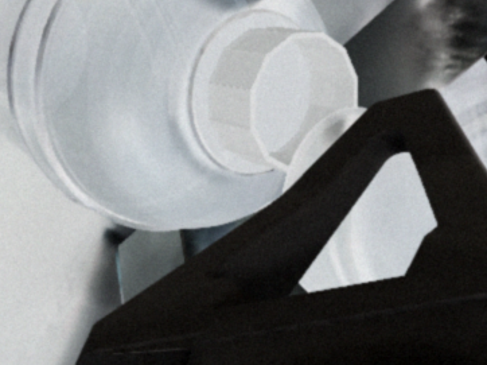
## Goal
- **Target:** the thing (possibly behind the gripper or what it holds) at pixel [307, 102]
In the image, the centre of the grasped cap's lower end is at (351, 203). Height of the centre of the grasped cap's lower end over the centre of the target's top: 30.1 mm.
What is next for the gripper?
Tilt the grasped cap's tail end 5° toward the bottom of the picture and 3° nearer to the camera, pivoting on its leading end. Move the grasped cap 20 mm toward the top of the picture and 7 mm further from the camera. Then slide it straight on.
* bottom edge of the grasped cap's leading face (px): (333, 303)
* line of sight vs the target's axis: 42°
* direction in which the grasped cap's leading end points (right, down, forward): [-0.71, -0.03, 0.70]
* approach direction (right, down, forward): [-0.66, -0.09, 0.75]
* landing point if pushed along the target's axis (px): (266, 177)
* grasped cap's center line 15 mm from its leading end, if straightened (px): (401, 219)
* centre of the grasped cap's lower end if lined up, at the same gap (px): (393, 119)
